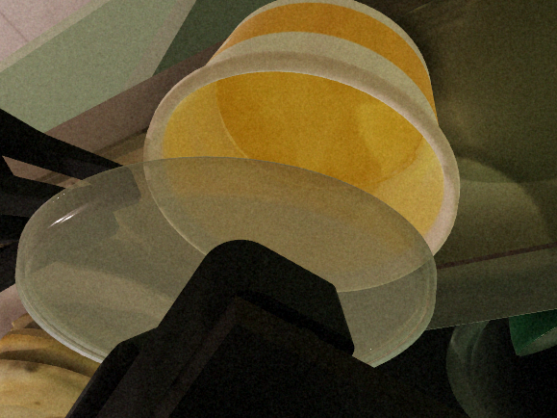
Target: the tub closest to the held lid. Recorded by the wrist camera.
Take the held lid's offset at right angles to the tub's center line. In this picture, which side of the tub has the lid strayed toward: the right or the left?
It has strayed toward the left.

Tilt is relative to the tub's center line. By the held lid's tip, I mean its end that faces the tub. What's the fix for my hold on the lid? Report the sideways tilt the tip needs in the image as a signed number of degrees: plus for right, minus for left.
10.6°

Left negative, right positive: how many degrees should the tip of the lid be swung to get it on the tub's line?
10.6°

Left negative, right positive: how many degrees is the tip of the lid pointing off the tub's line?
-10.6°

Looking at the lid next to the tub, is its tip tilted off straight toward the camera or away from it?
Its tip is tilted off toward the camera.

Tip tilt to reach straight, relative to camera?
4.0° away from the camera.

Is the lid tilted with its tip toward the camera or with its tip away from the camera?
It's tilted 4.0° with its tip toward the camera.
